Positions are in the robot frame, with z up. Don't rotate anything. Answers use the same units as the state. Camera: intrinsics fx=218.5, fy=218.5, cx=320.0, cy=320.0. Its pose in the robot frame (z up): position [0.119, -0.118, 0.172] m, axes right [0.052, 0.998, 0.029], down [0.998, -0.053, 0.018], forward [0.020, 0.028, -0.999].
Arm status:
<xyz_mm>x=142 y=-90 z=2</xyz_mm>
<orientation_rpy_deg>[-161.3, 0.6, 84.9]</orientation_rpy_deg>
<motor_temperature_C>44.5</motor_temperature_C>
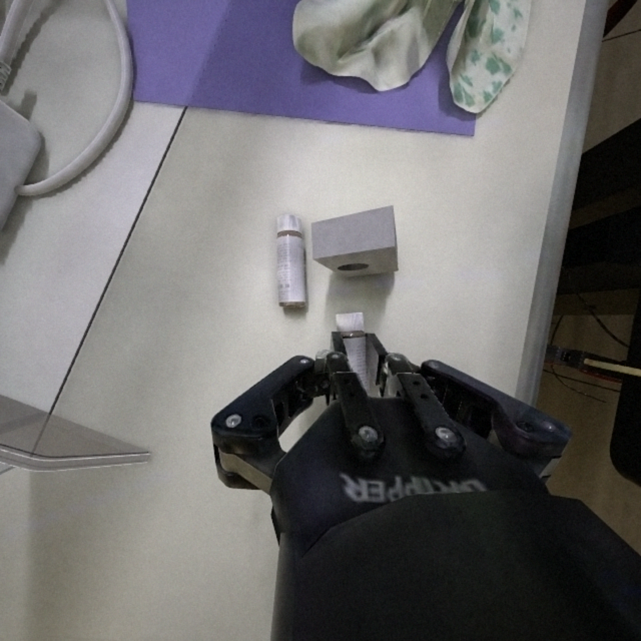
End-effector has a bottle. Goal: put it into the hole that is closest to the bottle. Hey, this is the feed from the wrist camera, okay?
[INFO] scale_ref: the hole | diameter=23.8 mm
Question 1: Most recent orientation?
[-161.3, 0.6, 84.9]

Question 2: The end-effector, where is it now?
x=142 y=-90 z=2
